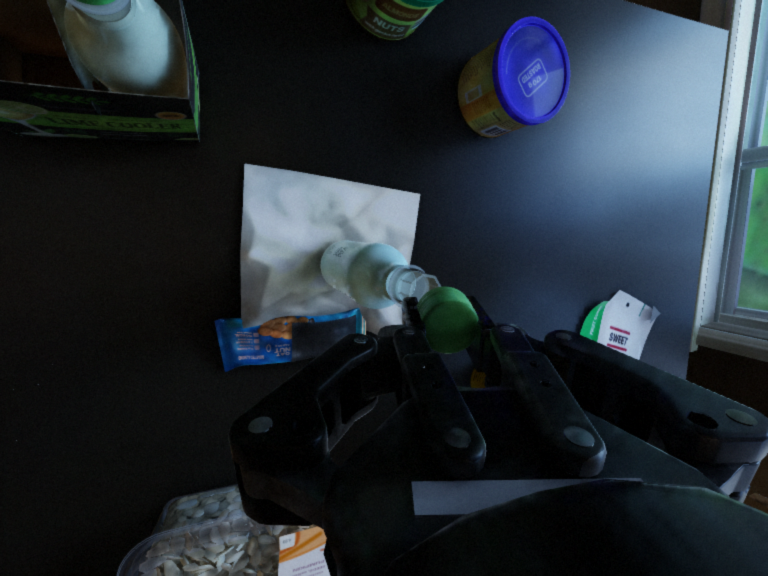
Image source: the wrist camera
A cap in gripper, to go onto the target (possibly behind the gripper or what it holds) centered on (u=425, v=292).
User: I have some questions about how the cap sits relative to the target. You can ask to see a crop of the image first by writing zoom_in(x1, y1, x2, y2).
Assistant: zoom_in(380, 250, 510, 380)
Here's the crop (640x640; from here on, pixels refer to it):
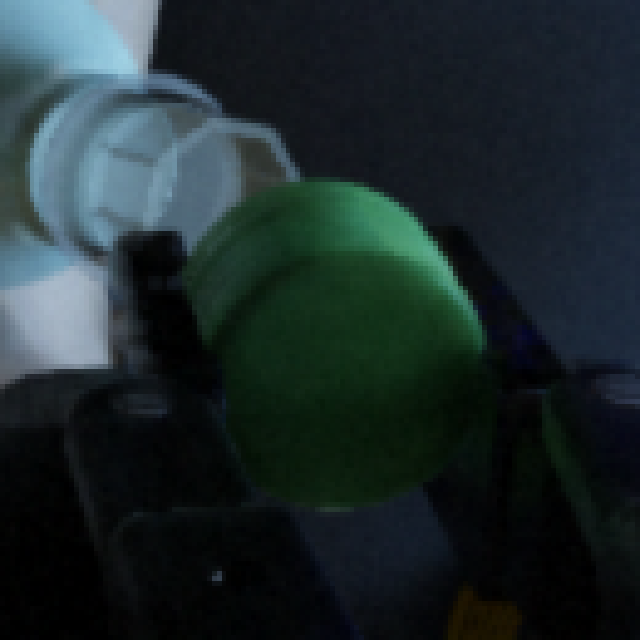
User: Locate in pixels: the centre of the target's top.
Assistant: (224, 208)
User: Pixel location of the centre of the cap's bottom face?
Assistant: (309, 307)
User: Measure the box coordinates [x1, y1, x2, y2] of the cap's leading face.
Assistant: [174, 179, 444, 429]
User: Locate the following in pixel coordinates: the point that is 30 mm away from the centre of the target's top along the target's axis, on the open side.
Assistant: (385, 262)
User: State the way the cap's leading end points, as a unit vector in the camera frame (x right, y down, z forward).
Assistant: [-0.02, -0.32, 0.95]
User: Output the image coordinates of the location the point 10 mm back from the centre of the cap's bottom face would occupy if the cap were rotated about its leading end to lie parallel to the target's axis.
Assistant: (370, 332)
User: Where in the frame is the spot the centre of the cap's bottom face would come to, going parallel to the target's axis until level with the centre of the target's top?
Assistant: (182, 256)
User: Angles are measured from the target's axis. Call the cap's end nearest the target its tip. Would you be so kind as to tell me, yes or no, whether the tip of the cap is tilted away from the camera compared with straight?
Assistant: Yes
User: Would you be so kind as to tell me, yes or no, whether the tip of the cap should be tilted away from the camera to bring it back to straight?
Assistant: No
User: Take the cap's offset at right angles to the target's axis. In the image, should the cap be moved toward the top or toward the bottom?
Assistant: Top
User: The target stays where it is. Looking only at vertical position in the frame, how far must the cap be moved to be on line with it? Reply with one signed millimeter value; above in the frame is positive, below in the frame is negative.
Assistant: +6.5 mm
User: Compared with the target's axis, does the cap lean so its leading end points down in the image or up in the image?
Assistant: Up
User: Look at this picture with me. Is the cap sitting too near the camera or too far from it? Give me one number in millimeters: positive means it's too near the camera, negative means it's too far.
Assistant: +2.9 mm
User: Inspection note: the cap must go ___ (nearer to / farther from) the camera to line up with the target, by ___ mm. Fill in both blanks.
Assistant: Farther from, 2.9 mm
